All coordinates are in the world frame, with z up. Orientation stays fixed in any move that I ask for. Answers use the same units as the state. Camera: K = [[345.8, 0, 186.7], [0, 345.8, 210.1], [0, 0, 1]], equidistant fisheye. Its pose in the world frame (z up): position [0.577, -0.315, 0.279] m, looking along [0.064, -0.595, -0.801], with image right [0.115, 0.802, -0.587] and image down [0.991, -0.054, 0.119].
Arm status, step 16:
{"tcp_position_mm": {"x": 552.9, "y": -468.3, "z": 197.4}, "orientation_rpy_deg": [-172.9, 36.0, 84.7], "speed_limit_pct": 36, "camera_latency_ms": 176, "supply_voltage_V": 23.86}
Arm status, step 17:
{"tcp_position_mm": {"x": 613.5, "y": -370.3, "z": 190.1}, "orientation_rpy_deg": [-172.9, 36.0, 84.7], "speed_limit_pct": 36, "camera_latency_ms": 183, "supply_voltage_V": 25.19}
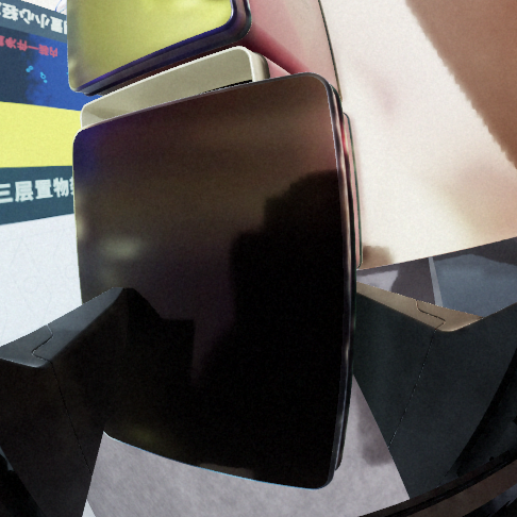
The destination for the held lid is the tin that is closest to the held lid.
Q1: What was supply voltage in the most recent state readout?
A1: 25.19 V

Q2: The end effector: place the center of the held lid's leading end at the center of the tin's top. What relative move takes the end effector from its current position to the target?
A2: {"x": -19.7, "y": -24.4, "z": -13.1}

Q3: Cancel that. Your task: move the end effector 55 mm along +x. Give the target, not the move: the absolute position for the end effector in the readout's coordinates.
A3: {"x": 668.5, "y": -370.3, "z": 190.1}
